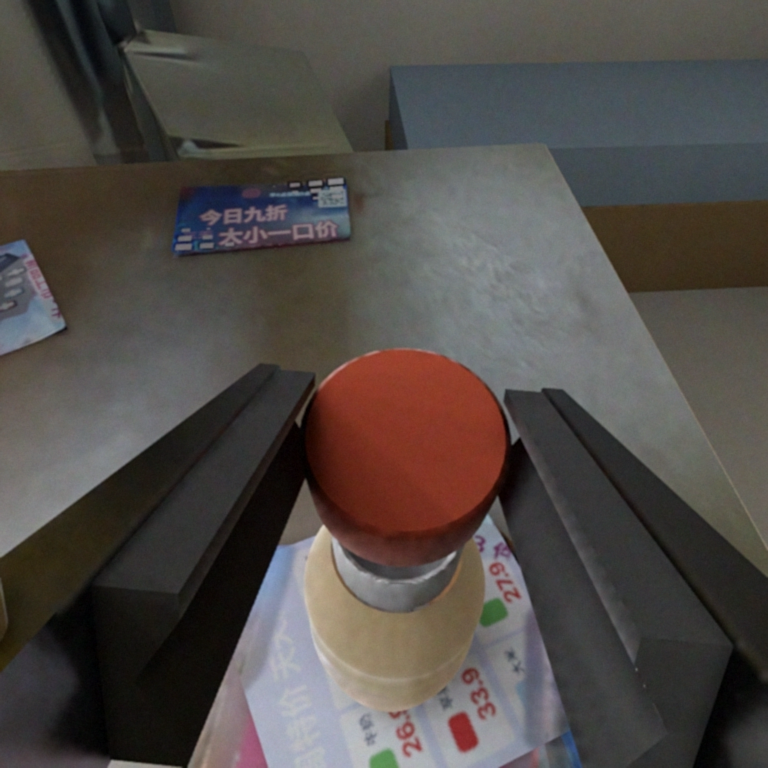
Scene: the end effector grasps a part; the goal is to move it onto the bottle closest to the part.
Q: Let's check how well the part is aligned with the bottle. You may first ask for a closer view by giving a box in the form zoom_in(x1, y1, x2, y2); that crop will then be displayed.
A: zoom_in(310, 340, 630, 660)
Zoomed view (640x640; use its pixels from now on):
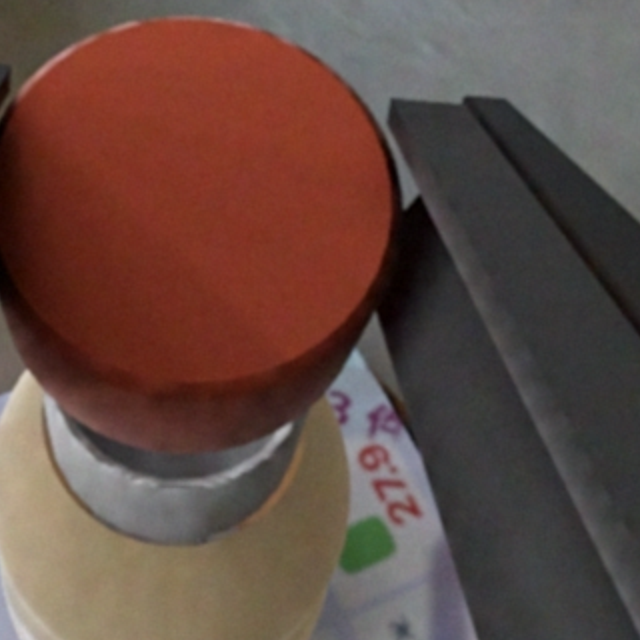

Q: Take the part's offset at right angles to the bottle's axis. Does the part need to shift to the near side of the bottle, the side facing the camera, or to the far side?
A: far

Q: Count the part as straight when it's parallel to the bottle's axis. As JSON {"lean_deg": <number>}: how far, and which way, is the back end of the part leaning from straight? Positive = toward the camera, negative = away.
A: {"lean_deg": 8}

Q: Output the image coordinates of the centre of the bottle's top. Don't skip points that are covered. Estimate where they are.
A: (178, 356)

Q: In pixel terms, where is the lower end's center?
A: (183, 264)

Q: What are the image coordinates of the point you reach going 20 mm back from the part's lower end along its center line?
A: (190, 183)

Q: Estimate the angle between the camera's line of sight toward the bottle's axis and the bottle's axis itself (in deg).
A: 25 deg

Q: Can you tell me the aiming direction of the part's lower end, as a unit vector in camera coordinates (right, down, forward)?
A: [-0.01, 0.52, 0.85]

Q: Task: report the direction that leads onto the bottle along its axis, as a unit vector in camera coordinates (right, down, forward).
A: [-0.01, 0.63, 0.78]

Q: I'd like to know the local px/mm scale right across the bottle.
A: 7.7

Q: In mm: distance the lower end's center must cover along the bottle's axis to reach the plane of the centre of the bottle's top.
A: 27.7 mm

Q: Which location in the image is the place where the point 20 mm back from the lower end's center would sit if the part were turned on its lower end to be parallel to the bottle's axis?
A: (191, 158)
